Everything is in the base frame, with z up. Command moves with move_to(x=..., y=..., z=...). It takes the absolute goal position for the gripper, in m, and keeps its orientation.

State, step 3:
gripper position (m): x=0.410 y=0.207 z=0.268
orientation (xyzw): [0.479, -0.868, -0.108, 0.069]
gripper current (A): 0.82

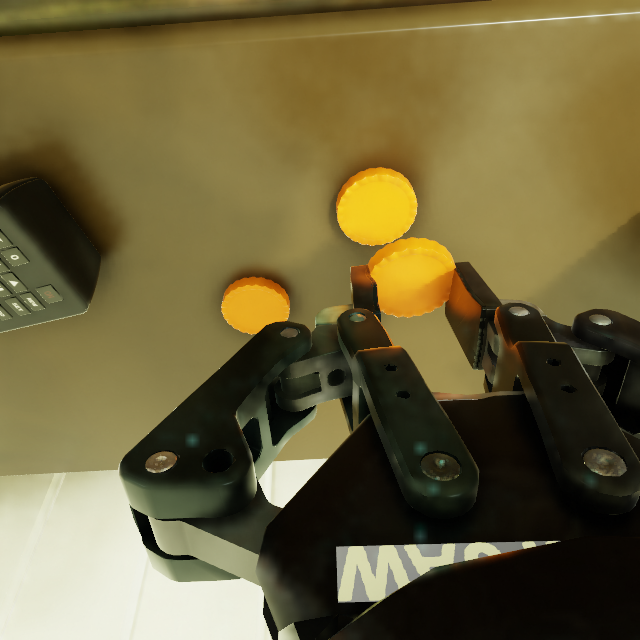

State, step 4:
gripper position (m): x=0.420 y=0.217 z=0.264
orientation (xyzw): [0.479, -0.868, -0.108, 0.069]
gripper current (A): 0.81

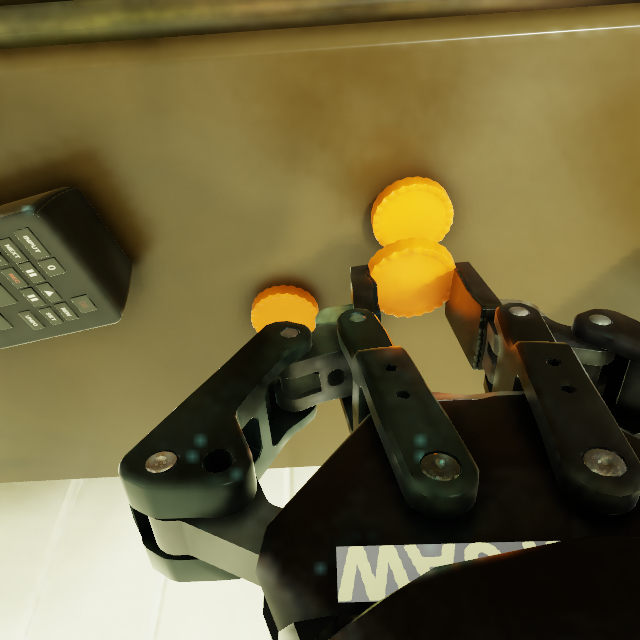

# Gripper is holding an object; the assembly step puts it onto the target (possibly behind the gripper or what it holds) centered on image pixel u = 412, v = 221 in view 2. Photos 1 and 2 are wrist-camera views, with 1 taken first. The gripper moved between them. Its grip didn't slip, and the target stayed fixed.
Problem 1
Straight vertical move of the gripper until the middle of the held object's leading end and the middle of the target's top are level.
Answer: move_to(x=0.420, y=0.217, z=0.237)
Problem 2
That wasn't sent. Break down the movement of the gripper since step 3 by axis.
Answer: x=0.010 y=0.010 z=-0.004
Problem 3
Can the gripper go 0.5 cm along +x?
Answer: move_to(x=0.425, y=0.217, z=0.264)
